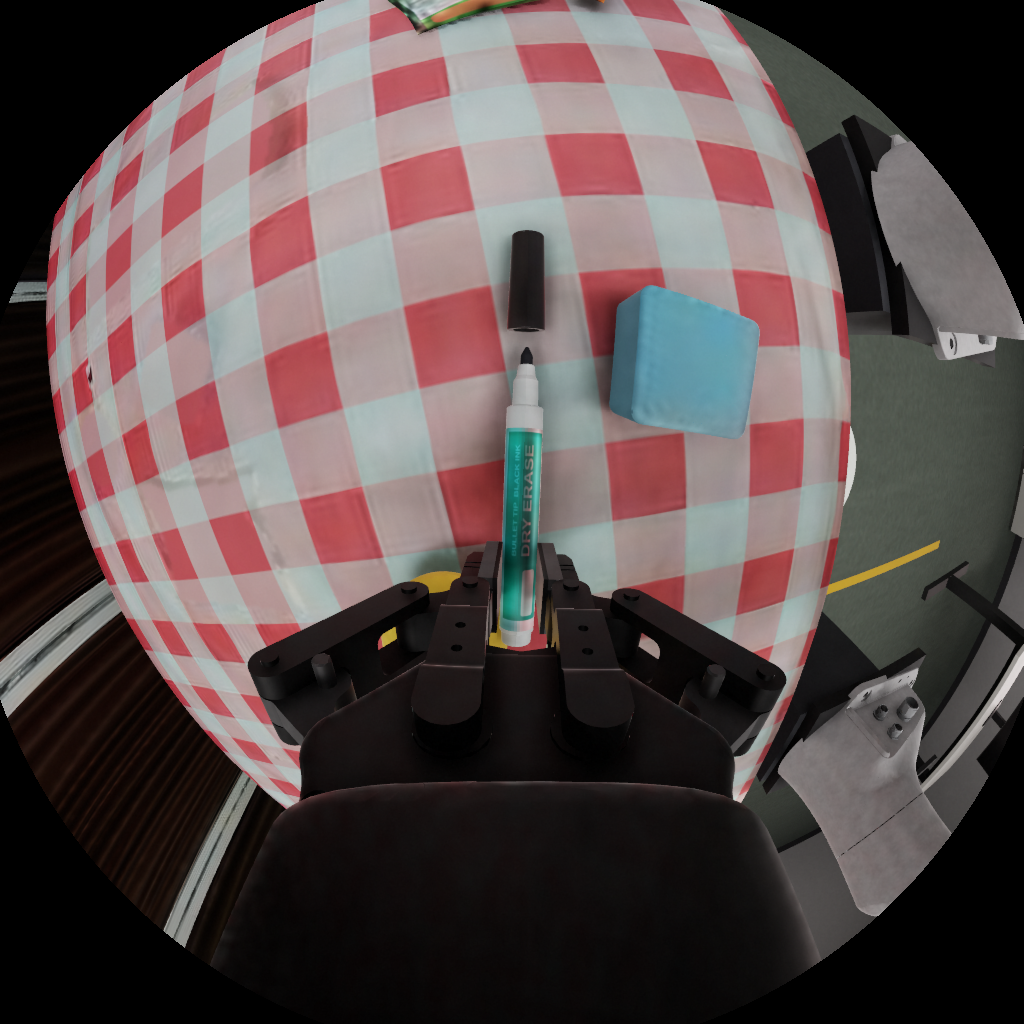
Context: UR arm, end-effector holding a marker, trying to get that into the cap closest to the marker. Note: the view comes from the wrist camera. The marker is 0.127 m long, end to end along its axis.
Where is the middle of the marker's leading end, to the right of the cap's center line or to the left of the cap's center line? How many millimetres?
1 mm right

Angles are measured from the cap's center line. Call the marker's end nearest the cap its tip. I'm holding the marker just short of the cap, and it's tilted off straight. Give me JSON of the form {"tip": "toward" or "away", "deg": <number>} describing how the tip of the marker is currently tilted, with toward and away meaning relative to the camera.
{"tip": "away", "deg": 14}

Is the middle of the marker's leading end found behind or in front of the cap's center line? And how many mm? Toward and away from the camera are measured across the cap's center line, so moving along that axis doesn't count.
Hard to tell from this view: somewhere between 10 mm in front and 5 mm behind. I'd look again from closer, or from another side.

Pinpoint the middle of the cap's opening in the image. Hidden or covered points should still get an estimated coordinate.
(526, 330)

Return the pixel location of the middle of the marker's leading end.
(527, 347)

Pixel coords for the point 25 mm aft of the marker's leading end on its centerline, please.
(525, 404)

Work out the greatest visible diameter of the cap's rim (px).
26

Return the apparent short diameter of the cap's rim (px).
3

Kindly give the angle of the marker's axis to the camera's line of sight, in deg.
71

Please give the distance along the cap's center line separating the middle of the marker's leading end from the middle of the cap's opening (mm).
8

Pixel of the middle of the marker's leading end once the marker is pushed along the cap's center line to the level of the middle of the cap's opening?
(527, 329)
